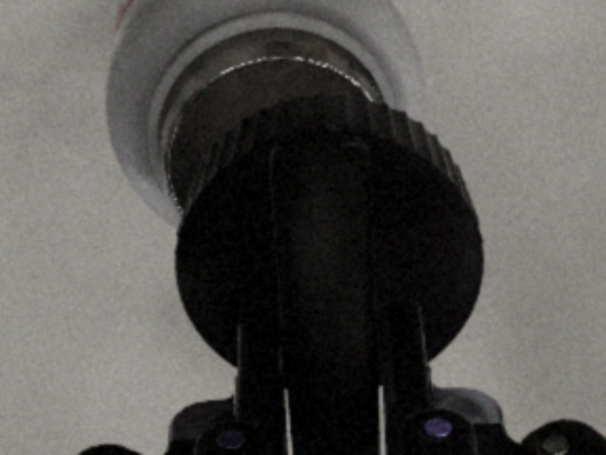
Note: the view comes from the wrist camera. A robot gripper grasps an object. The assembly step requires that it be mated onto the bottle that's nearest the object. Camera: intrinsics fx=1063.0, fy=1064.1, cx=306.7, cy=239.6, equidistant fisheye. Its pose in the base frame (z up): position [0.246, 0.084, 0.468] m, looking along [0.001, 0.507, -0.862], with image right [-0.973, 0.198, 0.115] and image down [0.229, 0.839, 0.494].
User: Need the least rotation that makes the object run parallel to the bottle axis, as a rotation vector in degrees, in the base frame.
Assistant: [0, -7, 0]
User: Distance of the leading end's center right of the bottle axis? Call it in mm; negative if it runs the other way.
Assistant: 8.1
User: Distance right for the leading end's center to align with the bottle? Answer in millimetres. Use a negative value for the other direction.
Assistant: -8.1
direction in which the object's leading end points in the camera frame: [0.00, -0.51, 0.86]
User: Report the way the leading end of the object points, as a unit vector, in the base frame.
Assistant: [-0.12, 0.01, -0.99]
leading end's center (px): (328, 223)
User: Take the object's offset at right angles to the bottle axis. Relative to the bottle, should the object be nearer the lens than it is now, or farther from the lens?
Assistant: Nearer
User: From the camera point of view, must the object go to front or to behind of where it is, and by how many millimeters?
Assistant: To front, 9.8 mm
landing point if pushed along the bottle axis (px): (319, 189)
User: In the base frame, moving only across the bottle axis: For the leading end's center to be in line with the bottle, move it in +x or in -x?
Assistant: +x
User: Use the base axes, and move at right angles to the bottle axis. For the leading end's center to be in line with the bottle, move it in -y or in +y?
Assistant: -y
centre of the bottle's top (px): (279, 163)
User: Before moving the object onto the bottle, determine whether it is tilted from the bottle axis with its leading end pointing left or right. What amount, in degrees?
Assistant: right, 6.9°
